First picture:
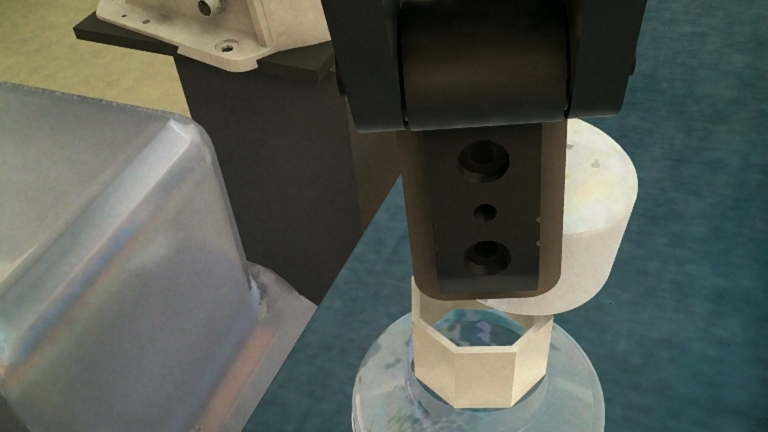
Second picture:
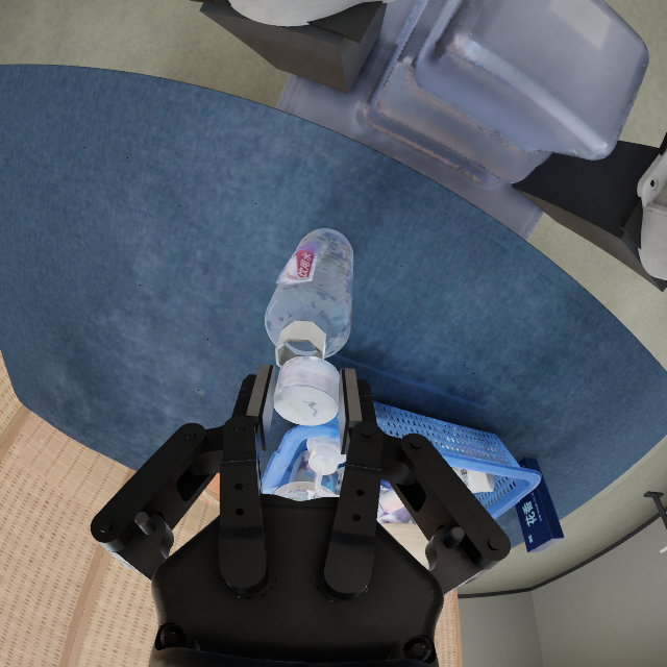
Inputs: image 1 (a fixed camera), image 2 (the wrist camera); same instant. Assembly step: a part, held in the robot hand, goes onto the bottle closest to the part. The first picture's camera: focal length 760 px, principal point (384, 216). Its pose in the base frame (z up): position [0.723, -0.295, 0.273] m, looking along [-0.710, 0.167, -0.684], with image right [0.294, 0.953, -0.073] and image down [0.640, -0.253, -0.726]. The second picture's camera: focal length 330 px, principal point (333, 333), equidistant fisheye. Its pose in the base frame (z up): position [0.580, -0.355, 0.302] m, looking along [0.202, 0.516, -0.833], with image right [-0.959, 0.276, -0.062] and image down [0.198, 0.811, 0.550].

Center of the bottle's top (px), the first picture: (480, 296)
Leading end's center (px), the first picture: (520, 250)
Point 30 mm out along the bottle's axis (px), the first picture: (482, 173)
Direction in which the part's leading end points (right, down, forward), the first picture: [-0.03, 0.72, 0.69]
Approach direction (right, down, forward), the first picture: [0.07, 0.73, 0.68]
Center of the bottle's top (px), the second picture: (298, 358)
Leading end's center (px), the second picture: (310, 376)
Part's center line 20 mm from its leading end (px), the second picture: (305, 405)
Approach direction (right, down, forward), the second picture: [0.06, -0.55, 0.83]
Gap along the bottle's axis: 5.0 mm
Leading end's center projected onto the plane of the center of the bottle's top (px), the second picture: (311, 370)
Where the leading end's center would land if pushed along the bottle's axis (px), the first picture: (518, 268)

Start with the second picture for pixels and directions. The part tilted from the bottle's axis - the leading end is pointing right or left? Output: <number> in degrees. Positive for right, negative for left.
-1

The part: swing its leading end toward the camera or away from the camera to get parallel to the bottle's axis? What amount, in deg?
Away, 6°

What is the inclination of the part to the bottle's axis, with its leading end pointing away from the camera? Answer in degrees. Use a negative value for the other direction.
-6

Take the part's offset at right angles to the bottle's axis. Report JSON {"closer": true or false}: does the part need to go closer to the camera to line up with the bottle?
{"closer": true}

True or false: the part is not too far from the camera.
False
